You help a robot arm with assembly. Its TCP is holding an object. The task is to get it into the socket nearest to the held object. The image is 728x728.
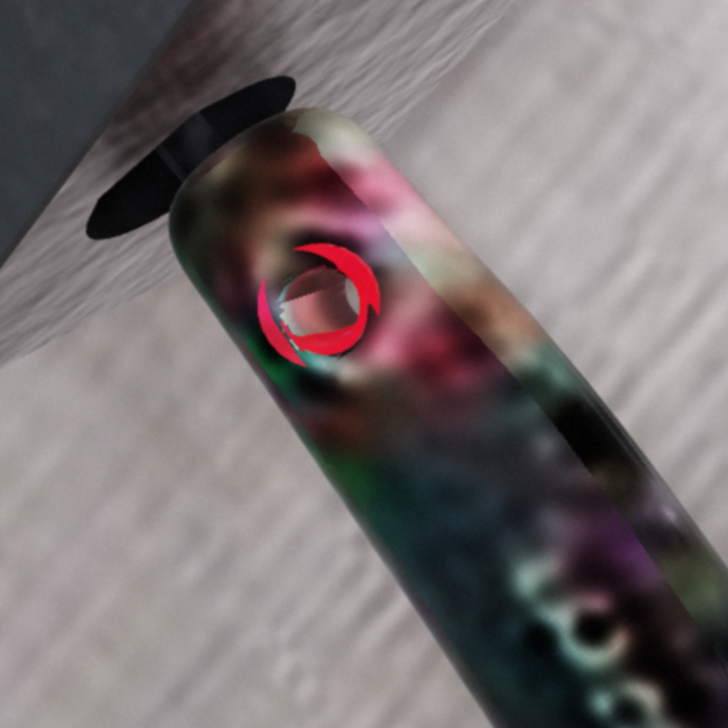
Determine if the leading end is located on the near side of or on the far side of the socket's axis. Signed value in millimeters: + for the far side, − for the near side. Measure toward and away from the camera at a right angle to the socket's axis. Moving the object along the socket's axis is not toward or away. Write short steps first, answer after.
Leading end at (229, 149), socket at (194, 159)
Gap along the axis ≈ 1.8 mm
Pushed straight in, it lands at (219, 138)
Its miss has a component of 1.1 px to the near side
Scale that way ≈ 2.15 px/mm
Offset = 1.1 / 2.15 = 0.5 mm
=> -0.5
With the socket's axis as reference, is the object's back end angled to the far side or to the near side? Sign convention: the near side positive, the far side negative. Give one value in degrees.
-3
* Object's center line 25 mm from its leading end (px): (369, 318)
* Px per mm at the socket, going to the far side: 2.2
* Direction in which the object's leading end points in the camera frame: [-0.64, -0.77, 0.02]
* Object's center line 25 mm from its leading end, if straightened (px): (369, 317)
